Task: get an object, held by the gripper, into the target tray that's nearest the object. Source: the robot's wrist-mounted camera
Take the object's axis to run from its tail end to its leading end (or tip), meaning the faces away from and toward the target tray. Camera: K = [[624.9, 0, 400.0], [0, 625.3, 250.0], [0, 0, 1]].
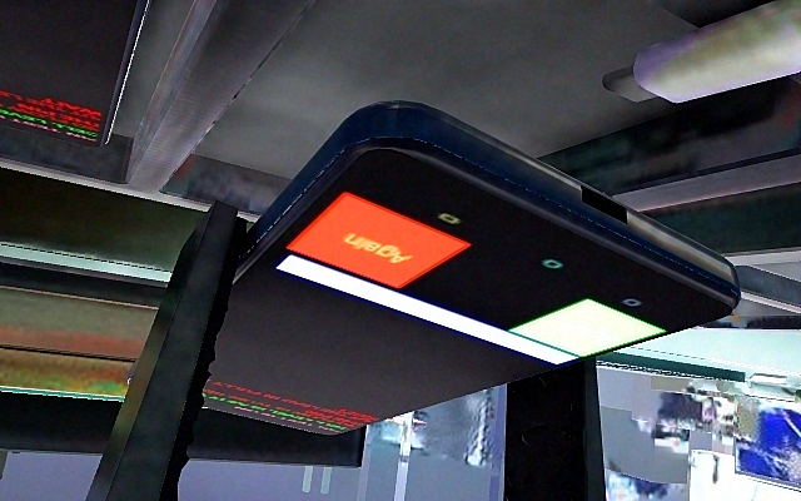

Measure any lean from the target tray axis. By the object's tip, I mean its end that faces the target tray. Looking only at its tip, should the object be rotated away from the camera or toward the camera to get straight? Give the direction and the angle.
Toward the camera, 18°
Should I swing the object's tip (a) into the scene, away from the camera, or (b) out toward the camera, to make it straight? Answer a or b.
b
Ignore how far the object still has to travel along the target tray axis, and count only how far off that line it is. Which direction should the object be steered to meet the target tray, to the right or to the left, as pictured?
It should be steered to the right.
